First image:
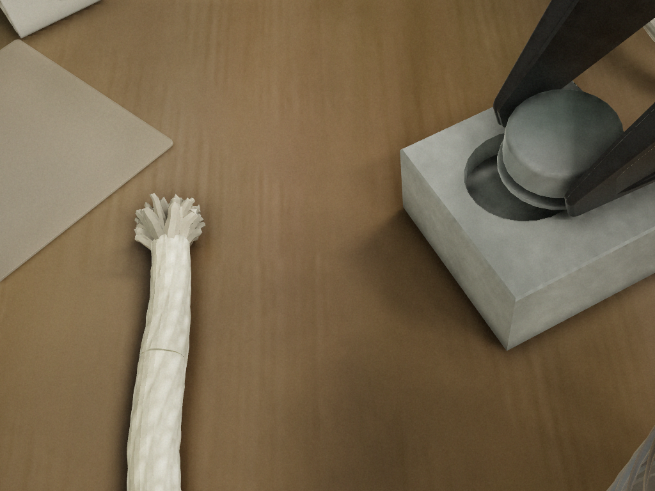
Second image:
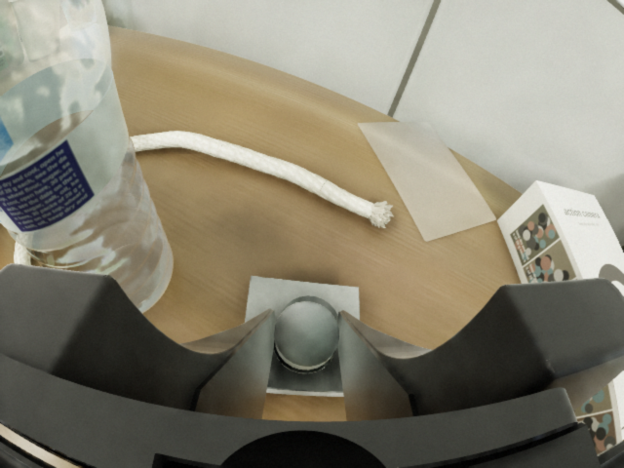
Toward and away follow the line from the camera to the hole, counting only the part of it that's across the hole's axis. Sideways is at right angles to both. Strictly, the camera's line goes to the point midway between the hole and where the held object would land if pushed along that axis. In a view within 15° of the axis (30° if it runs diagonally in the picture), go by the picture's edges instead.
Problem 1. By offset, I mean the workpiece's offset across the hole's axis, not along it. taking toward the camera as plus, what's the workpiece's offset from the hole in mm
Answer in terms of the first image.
-3.5 mm

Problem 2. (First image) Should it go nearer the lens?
Yes

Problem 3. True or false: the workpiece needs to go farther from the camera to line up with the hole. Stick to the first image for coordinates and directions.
False

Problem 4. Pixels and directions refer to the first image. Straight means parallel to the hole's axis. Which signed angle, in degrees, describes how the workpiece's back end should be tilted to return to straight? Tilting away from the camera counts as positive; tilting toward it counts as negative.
+3.3°

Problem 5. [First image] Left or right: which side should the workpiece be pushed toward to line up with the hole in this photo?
left

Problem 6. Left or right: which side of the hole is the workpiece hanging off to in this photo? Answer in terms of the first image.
right

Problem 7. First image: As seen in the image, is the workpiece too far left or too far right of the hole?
Too far right
